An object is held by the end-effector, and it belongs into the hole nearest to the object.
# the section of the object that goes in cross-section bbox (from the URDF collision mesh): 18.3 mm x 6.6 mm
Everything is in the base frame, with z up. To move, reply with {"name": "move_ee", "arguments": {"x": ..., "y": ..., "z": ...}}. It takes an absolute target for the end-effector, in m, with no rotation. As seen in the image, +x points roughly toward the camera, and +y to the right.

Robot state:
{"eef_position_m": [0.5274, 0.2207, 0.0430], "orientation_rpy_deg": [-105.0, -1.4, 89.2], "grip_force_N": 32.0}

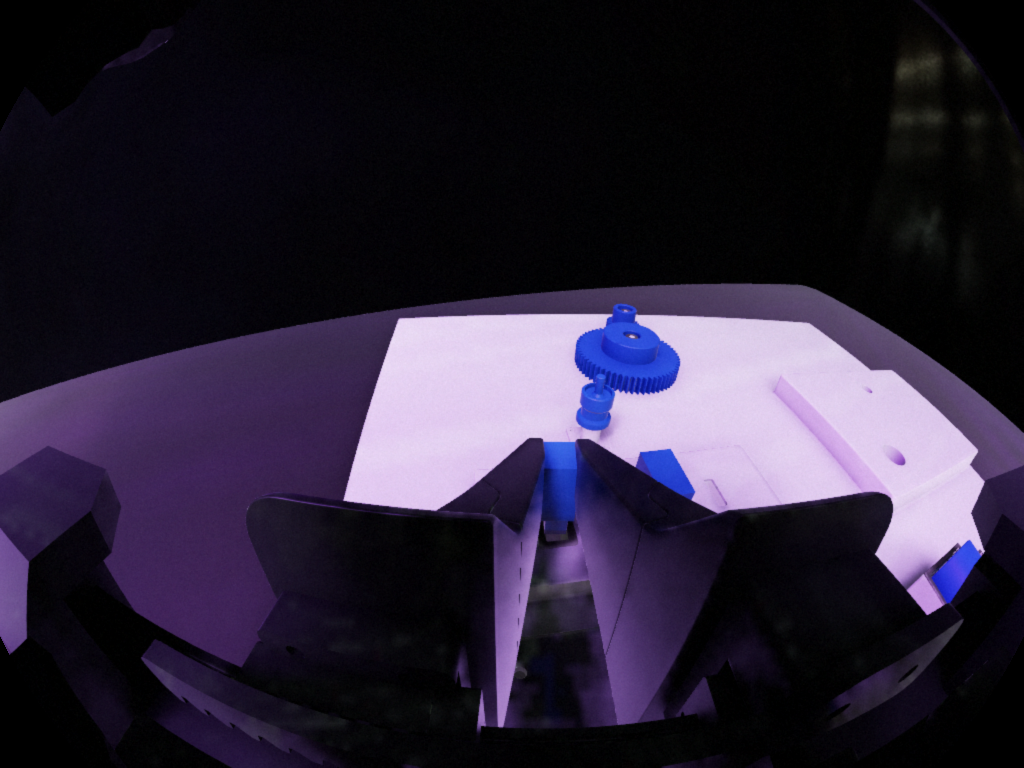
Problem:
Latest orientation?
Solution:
[-105.0, -1.4, 89.2]
